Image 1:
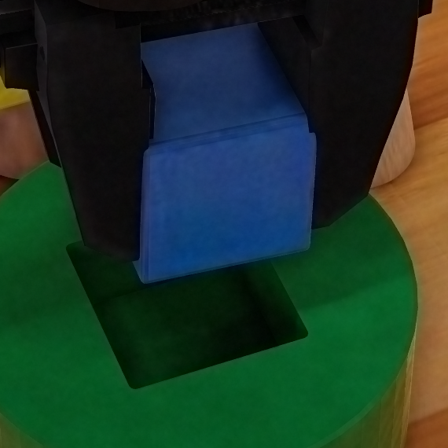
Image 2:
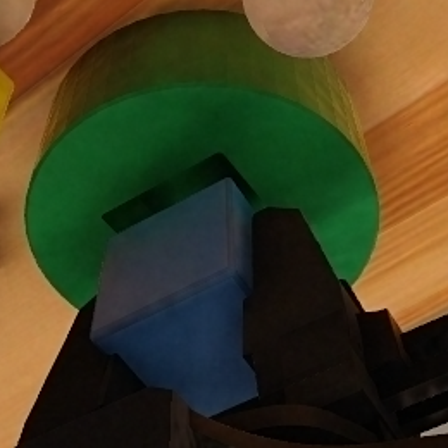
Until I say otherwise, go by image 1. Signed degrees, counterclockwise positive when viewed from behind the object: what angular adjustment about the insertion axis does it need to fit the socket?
+3

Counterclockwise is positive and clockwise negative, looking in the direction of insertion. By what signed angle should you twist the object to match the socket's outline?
+3°

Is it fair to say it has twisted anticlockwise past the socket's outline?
No

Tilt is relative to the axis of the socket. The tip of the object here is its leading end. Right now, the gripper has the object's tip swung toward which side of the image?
Left

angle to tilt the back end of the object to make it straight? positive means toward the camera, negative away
+6°

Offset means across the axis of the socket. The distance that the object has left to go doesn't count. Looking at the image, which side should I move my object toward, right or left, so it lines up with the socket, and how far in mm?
Left, 2.2 mm

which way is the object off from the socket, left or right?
right

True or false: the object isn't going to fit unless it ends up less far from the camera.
True
